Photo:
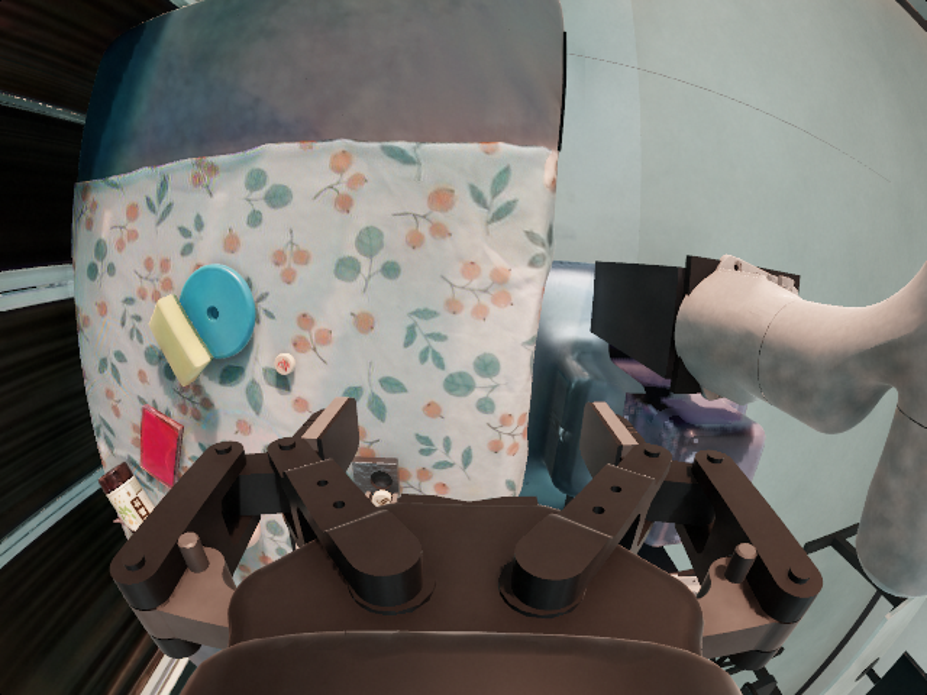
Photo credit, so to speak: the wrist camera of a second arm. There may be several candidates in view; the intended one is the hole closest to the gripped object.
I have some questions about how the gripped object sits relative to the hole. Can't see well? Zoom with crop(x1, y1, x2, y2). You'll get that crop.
crop(300, 430, 450, 580)
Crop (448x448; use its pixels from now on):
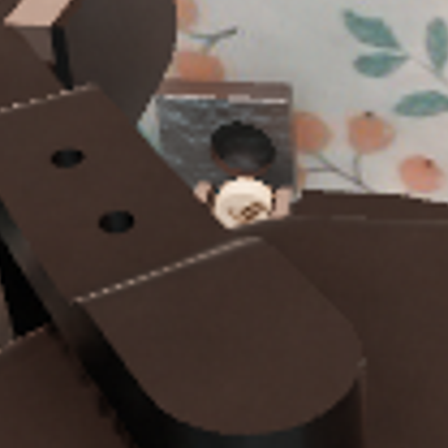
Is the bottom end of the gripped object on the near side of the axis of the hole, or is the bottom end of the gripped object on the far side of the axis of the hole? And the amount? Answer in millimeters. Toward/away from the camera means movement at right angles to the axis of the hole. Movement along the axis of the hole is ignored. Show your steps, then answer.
Leading end at [247, 203], hole at [241, 151]
Gap along the axis ≈ 24.9 mm
Pushed straight in, it lands at [257, 170]
Its miss has a component of 13.7 px to the far side
Scale that way ≈ 1.95 px/mm
Offset = 13.7 / 1.95 = 7.0 mm
=> 7.0 mm to the far side
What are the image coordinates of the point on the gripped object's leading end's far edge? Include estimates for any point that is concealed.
[240, 227]
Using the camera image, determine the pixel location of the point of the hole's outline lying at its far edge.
[233, 176]
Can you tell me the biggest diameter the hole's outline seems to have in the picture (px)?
67
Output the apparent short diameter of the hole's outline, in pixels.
54
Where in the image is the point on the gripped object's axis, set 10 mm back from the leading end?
[244, 217]
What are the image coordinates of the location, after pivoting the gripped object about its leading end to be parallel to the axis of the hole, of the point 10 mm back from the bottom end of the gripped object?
[243, 217]
